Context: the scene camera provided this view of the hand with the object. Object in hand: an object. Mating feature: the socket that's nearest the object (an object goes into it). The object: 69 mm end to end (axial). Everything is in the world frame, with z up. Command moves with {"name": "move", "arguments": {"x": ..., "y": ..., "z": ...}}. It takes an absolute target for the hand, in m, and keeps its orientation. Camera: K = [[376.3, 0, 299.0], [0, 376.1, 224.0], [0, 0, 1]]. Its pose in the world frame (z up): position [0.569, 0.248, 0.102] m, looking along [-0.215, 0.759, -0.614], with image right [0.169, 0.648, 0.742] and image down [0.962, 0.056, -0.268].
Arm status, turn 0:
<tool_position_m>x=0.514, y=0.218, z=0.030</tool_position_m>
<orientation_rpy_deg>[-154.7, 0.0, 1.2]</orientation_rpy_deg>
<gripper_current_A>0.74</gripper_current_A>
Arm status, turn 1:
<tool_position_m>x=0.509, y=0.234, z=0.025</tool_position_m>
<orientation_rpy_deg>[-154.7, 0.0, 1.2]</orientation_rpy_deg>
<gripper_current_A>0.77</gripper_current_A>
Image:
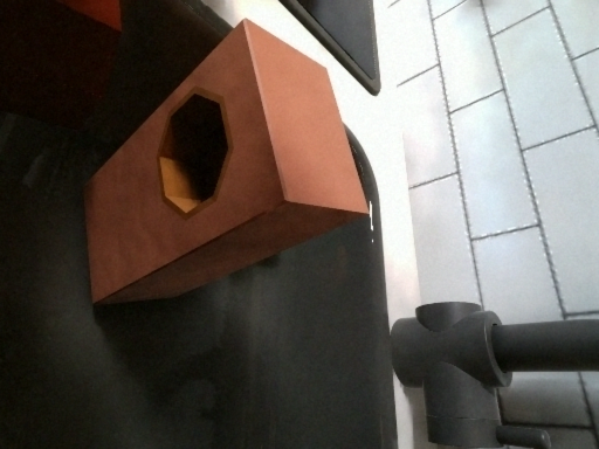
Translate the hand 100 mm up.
{"name": "move", "arguments": {"x": 0.509, "y": 0.234, "z": 0.125}}
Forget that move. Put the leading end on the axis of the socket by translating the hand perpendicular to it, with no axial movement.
{"name": "move", "arguments": {"x": 0.520, "y": 0.234, "z": 0.013}}
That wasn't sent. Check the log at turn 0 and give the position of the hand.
x=0.514, y=0.218, z=0.030
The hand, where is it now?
x=0.509, y=0.234, z=0.025
